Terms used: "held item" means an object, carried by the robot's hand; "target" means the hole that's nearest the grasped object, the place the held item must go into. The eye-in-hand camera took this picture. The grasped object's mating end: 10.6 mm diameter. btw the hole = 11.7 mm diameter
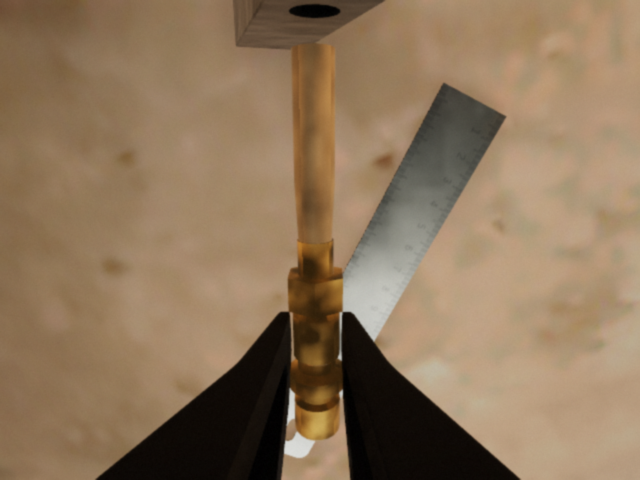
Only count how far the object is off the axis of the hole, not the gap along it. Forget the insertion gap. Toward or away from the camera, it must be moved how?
Toward the camera
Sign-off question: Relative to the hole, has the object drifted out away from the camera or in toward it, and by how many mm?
Out away from the camera, 2.8 mm
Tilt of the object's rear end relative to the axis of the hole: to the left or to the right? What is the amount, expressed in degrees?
1 degree right
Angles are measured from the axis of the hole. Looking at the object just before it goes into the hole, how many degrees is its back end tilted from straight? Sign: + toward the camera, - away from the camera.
+4°
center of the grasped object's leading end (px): [313, 48]
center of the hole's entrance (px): [314, 11]
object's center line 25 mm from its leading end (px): [314, 154]
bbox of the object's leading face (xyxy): [291, 43, 335, 53]
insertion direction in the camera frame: [0.00, -0.95, -0.31]
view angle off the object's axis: 78 degrees
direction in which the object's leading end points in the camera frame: [-0.01, -0.97, -0.25]
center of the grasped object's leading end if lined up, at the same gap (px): [314, 46]
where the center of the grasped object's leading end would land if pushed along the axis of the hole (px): [313, 14]
